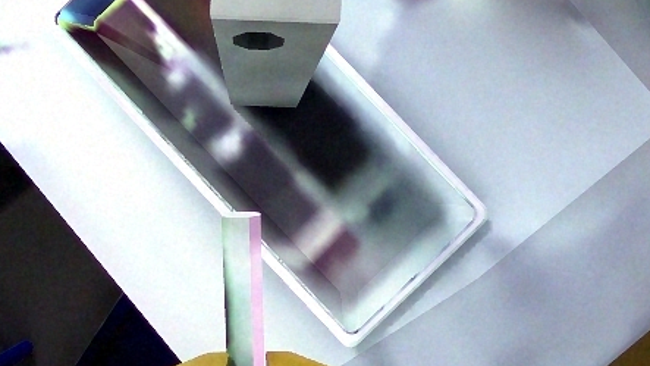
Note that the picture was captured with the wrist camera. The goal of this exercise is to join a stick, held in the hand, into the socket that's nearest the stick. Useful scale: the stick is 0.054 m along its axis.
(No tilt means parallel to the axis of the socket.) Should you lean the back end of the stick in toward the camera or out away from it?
toward
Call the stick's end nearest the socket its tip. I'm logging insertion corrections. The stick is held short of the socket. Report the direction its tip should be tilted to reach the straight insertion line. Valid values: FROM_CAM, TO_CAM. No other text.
FROM_CAM
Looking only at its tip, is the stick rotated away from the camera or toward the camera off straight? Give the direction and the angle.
Toward the camera, 6°
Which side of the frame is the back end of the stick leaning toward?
Right
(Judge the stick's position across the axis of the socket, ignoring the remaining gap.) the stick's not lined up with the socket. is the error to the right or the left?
to the left
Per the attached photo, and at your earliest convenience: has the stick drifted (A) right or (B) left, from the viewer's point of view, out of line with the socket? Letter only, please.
B
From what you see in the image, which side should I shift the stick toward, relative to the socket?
The right
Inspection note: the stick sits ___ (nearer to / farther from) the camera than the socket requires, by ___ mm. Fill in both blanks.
Nearer to, 2.4 mm
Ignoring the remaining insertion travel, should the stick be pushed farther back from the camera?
Yes.
